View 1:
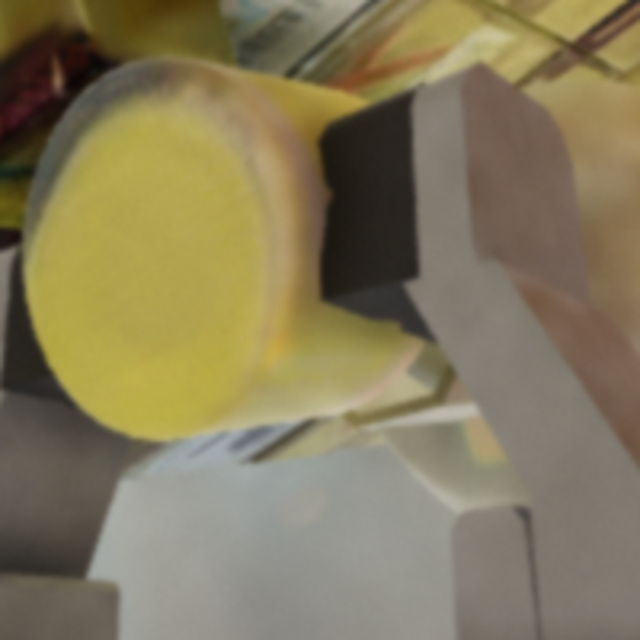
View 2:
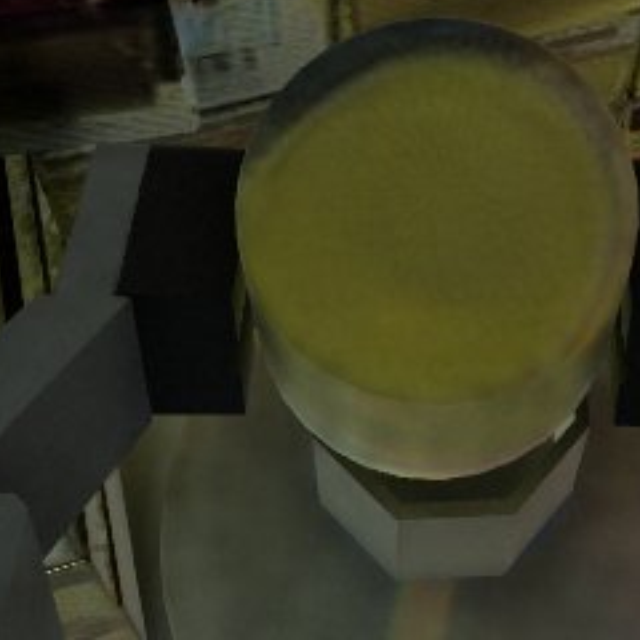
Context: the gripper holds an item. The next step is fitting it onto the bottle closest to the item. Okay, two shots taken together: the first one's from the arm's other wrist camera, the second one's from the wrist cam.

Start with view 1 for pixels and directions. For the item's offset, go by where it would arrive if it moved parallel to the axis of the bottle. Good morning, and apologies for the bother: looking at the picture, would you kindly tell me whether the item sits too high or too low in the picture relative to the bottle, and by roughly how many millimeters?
Too high, by 4.1 mm
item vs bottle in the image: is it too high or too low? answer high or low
high
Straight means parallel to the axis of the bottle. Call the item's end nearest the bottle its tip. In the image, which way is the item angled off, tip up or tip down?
Tip up
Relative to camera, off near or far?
Far
